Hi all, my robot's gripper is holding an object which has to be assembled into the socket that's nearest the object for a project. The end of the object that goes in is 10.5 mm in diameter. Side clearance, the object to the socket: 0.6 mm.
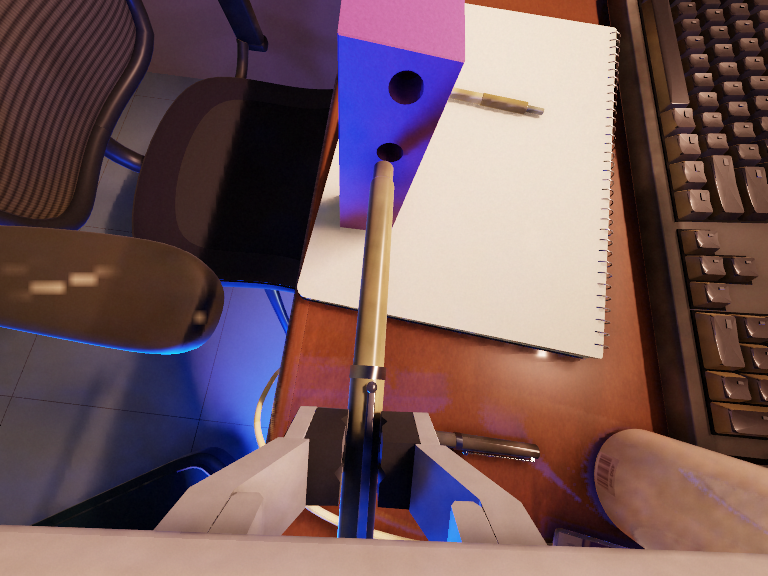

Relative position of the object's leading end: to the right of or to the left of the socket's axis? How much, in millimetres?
left, 2.4 mm

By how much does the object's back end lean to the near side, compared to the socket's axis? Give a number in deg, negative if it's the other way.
7

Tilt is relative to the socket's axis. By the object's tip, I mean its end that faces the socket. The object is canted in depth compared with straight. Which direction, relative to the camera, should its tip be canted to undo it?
Toward the camera

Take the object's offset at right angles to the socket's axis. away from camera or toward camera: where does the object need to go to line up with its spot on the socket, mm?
toward camera, 4.0 mm
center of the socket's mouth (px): [389, 152]
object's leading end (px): [383, 167]
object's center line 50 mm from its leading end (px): [375, 269]
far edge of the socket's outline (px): [389, 162]
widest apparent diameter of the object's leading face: 20 px
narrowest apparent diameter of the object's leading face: 15 px
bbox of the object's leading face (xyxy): [373, 159, 393, 174]
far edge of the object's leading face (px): [383, 174]
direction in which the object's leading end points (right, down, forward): [0.06, -0.94, 0.34]
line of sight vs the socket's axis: 50°
